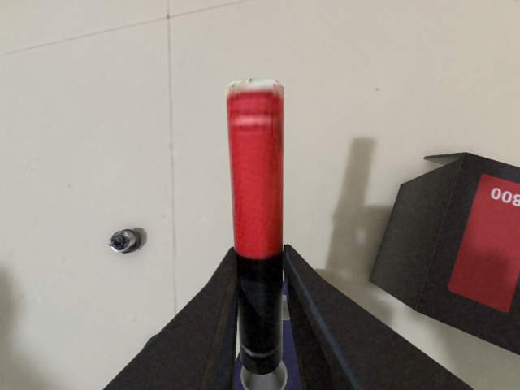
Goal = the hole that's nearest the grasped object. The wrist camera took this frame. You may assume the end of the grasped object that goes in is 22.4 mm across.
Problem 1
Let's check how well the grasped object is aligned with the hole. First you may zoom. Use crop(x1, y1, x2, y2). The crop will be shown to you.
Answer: crop(120, 140, 370, 390)
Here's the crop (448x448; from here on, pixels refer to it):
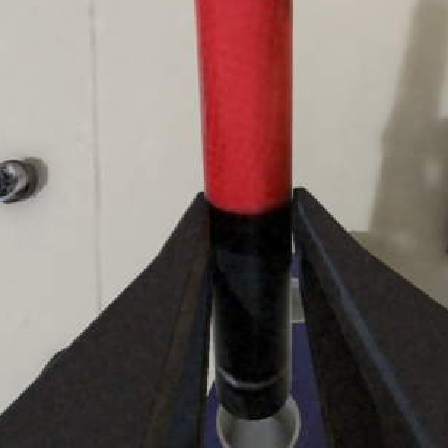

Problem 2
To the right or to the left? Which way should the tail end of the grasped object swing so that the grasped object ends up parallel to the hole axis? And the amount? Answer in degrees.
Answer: Right, 1 deg
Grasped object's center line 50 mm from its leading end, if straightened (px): (252, 241)
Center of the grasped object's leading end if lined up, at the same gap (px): (258, 380)
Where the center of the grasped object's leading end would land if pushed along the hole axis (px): (253, 424)
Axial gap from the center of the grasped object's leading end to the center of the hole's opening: 15 mm
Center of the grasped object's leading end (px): (253, 386)
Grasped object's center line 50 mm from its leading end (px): (249, 240)
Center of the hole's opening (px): (258, 417)

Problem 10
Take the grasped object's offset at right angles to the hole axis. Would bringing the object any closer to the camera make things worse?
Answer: Yes

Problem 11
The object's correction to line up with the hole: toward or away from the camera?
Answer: Away
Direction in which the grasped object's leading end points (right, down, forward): [0.02, 0.97, 0.26]
